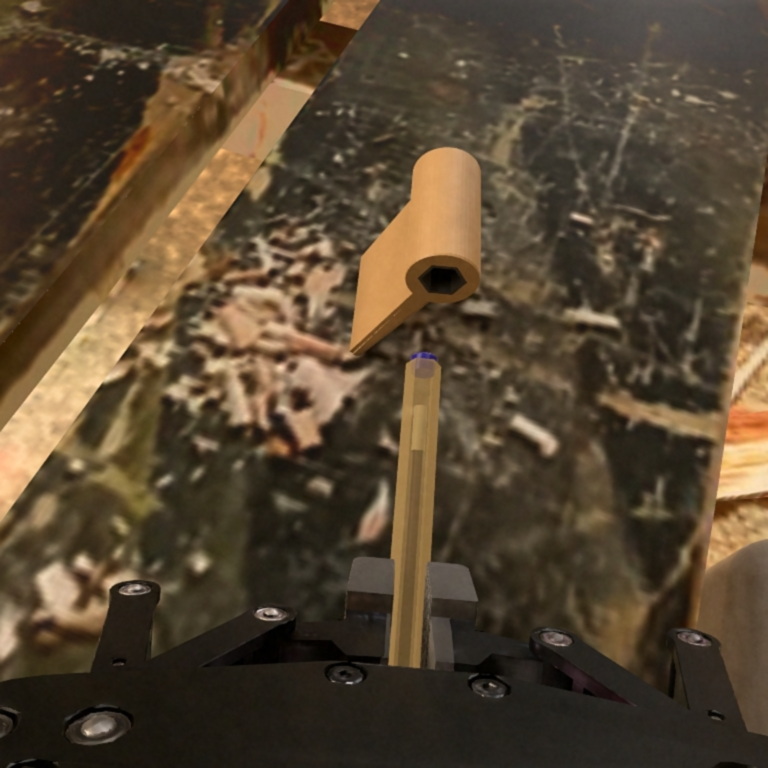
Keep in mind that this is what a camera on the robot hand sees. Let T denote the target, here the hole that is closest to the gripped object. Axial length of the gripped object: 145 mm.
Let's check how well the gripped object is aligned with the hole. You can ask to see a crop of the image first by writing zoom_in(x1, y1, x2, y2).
zoom_in(250, 210, 590, 550)
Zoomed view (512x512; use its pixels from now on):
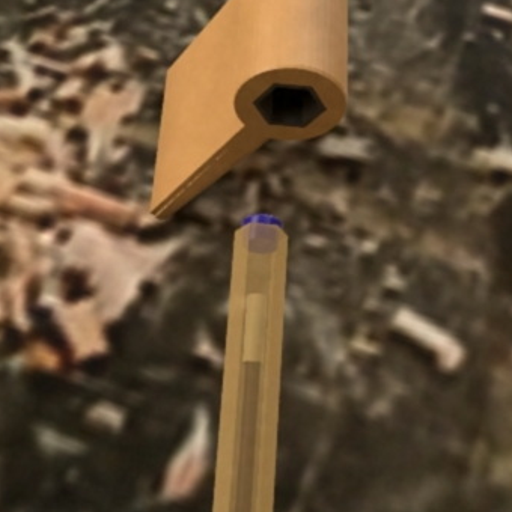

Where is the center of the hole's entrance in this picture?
(289, 106)

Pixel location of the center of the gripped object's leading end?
(262, 221)

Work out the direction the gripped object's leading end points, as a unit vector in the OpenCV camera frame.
[0.09, -0.91, 0.41]

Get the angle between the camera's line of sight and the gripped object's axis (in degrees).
63°

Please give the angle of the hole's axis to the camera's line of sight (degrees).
50°

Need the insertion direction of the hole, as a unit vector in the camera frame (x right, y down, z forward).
[0.08, -0.86, 0.51]

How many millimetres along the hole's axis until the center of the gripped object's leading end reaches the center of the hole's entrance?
18 mm

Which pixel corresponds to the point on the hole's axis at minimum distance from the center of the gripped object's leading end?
(285, 206)

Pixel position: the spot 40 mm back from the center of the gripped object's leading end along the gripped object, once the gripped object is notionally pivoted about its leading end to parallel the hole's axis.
(248, 485)

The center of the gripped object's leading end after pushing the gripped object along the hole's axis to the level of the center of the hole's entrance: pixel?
(267, 122)

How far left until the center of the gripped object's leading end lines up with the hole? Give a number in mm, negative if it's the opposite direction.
-3

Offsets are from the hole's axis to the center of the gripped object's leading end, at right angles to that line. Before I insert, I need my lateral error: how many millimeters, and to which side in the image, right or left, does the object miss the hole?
3 mm, left

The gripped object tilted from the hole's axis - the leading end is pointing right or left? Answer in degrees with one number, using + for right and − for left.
1

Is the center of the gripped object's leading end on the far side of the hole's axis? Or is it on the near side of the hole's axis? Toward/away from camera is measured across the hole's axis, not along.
Far side

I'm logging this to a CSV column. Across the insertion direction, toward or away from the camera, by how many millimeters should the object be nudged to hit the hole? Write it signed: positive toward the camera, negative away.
4

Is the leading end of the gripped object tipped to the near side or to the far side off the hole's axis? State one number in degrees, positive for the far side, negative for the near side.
-7

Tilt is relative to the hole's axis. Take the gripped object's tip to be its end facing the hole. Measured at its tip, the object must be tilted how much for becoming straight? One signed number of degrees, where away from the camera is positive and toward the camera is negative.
+7°
